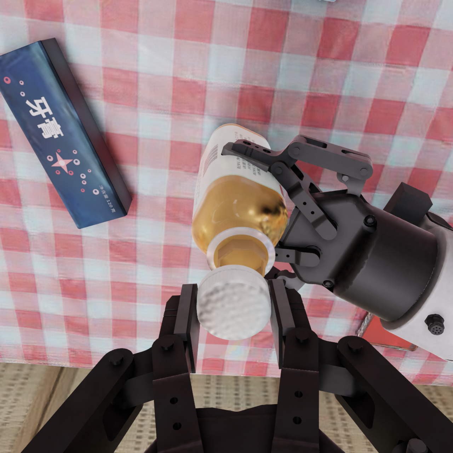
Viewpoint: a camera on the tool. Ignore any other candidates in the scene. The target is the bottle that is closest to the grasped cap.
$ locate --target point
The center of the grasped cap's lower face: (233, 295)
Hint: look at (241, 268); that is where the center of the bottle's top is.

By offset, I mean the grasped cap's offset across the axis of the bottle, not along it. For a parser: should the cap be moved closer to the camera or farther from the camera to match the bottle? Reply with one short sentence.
It should be moved farther from the camera.

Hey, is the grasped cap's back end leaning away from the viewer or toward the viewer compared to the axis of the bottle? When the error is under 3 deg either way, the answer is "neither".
toward
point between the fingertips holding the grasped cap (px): (233, 304)
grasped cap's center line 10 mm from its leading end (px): (233, 307)
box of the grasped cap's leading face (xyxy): [197, 264, 269, 323]
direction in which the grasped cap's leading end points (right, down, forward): [-0.01, -0.44, 0.90]
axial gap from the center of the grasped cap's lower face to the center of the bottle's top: 3.61 cm
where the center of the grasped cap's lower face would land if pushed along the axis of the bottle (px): (232, 252)
